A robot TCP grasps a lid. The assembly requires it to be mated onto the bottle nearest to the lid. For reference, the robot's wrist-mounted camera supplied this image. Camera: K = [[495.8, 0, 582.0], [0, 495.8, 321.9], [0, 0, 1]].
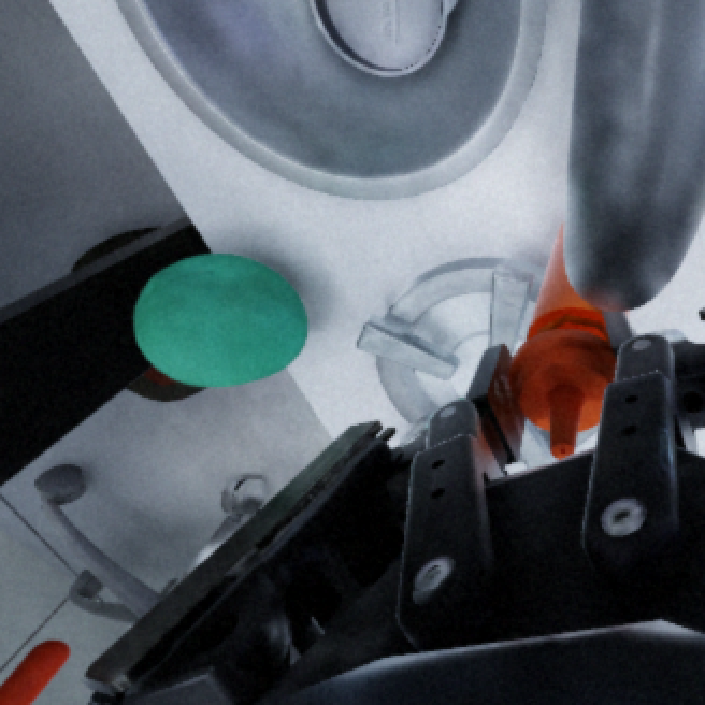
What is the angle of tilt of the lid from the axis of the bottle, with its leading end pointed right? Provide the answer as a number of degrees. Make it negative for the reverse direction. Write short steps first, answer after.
Leading end at (566, 374)
30 mm back along its center line: (568, 446)
If it were straight, that would be at (557, 446)
The difference has a component of 10.5 px right
At about 3.9 px/mm, that's 10.5 / 3.9 = 2.7 mm
Its rear end leans asin(2.7 / 30) = 5° that way, so its leading end points left
Answer: -5

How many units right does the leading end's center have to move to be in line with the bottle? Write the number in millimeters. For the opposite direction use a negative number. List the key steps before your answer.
Leading end at (566, 374), bottle at (575, 356)
Gap along the axis ≈ 13.7 mm
Pushed straight on, it lands at (569, 348)
Its miss has a component of 6.7 px left
Scale that way ≈ 3.0 px/mm
Offset = 6.7 / 3.0 = 2.2 mm
Answer: 2.2

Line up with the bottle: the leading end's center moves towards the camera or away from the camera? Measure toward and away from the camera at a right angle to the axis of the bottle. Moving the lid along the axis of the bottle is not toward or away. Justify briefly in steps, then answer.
Leading end at (566, 374), bottle at (575, 356)
Gap along the axis ≈ 13.7 mm
Pushed straight on, it lands at (569, 348)
Its miss has a component of 6.8 px towards the camera
Scale that way ≈ 2.45 px/mm
Offset = 6.8 / 2.45 = 2.8 mm
Answer: away
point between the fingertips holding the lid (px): (561, 351)
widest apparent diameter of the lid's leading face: 114 px
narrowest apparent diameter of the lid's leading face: 90 px
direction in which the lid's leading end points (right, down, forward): [-0.04, -0.53, 0.85]
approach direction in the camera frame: [0.05, -0.53, 0.85]
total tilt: 5°
